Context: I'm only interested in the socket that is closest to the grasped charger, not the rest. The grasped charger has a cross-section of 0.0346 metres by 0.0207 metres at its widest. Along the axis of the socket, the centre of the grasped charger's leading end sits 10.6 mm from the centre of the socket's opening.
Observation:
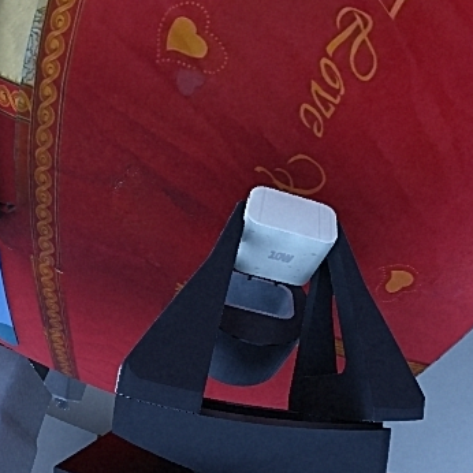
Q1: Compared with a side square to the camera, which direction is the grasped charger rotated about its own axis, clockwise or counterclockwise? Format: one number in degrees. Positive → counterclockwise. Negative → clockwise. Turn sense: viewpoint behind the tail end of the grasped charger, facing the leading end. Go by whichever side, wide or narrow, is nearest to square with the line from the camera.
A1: 14
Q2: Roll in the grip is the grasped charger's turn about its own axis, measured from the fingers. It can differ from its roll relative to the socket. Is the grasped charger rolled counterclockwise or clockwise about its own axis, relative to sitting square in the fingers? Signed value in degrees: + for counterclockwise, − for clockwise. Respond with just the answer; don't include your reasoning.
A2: -1
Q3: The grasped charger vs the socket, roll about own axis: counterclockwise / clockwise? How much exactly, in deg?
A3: 2 degrees clockwise
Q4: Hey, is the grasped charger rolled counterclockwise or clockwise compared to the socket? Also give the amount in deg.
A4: 2 degrees clockwise
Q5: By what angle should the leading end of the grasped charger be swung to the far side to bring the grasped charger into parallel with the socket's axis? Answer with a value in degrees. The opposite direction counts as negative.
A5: -17
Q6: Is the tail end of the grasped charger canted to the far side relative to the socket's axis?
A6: no
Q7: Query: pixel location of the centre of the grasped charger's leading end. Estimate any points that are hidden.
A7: (262, 278)
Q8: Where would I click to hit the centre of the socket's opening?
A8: (255, 293)
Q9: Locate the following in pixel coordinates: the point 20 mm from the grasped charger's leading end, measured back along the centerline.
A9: (274, 254)
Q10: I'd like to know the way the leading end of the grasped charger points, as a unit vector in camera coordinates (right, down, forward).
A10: [-0.30, 0.59, 0.75]
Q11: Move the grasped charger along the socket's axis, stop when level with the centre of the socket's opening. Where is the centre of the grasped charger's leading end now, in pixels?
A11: (255, 294)
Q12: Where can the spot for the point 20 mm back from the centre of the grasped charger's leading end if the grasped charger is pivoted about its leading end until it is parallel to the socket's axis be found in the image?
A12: (278, 246)
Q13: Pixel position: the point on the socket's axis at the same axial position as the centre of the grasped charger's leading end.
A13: (262, 278)
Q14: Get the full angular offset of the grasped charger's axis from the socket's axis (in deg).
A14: 17
